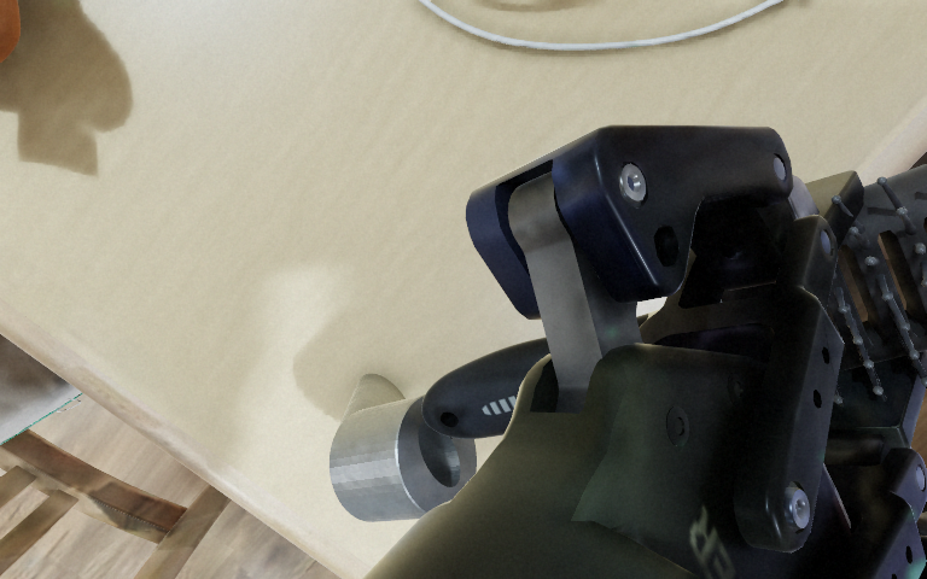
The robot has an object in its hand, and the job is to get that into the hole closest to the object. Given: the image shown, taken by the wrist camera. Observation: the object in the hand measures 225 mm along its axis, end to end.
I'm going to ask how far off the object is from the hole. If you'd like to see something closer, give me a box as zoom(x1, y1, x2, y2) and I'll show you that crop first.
zoom(320, 320, 560, 560)
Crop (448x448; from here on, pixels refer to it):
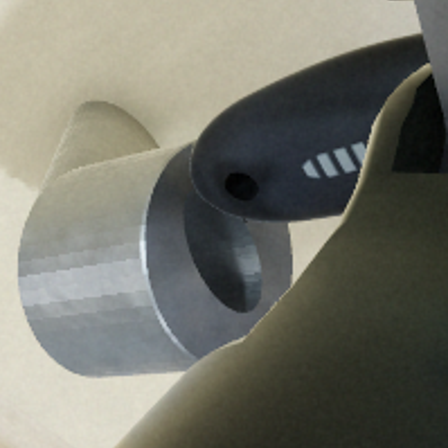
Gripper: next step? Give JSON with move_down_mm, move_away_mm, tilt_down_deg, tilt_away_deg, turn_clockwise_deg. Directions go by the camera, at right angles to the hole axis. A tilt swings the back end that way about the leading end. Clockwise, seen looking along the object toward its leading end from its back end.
{"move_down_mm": 13.6, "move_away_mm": 7.9, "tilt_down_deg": 5, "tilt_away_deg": -8, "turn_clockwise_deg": 0}
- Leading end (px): [196, 183]
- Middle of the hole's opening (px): [223, 249]
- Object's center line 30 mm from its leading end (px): [324, 142]
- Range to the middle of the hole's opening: 22.8 cm
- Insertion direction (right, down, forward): [-0.76, 0.28, 0.58]
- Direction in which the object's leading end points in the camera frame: [-0.82, 0.35, 0.45]
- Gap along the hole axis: 2.6 mm
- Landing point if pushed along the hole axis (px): [186, 185]
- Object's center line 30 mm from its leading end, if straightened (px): [315, 158]
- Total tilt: 9.4 deg
